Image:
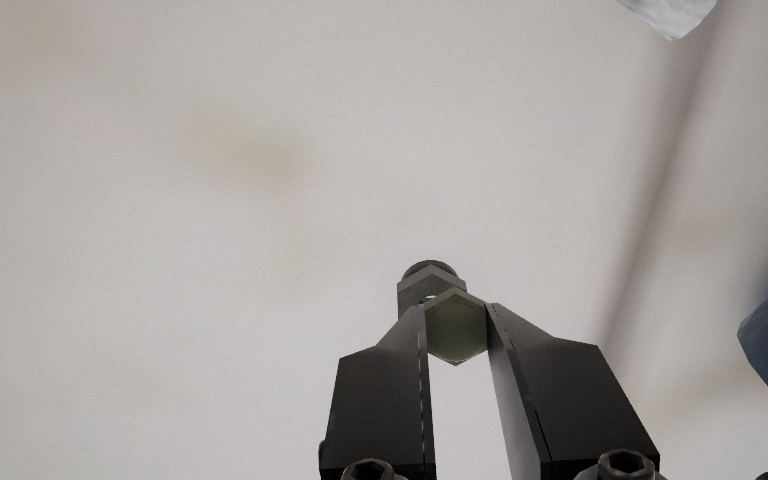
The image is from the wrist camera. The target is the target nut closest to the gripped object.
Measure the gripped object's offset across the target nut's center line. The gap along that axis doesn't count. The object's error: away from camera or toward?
Toward the camera.

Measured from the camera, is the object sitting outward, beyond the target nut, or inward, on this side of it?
Inward

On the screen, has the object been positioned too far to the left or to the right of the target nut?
It has been positioned too far to the right.

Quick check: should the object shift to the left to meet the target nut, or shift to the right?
It should shift to the left.

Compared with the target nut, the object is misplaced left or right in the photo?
Right
